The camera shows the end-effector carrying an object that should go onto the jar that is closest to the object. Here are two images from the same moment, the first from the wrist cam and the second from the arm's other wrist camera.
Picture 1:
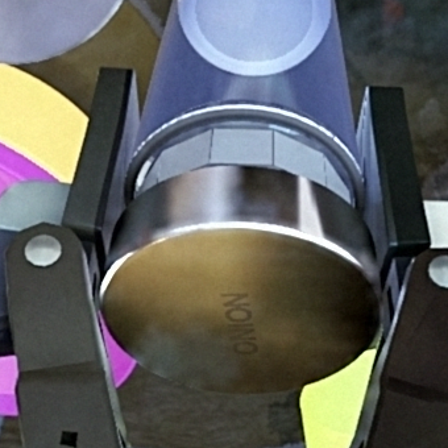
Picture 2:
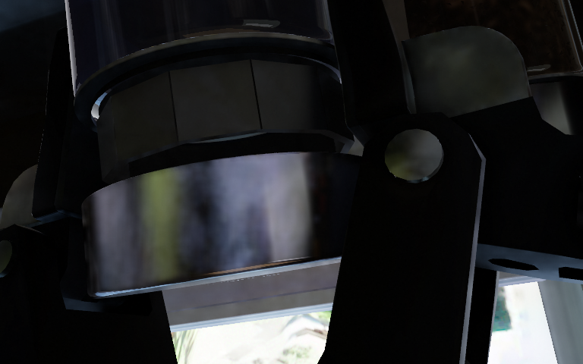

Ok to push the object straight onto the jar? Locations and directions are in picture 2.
Yes. It's lined up and straight, so push it straight on.
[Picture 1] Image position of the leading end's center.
[242, 263]
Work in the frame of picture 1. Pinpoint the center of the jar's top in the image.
[242, 246]
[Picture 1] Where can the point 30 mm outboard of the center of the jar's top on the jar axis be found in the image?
[237, 396]
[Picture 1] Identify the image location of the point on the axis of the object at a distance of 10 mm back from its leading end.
[241, 310]
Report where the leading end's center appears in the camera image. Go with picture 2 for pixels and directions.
[236, 193]
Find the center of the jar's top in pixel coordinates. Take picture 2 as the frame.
[233, 168]
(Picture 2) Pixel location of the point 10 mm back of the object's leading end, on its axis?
[245, 258]
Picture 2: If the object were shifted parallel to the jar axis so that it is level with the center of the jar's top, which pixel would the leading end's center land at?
[232, 168]
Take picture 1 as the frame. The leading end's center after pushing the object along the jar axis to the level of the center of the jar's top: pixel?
[243, 246]
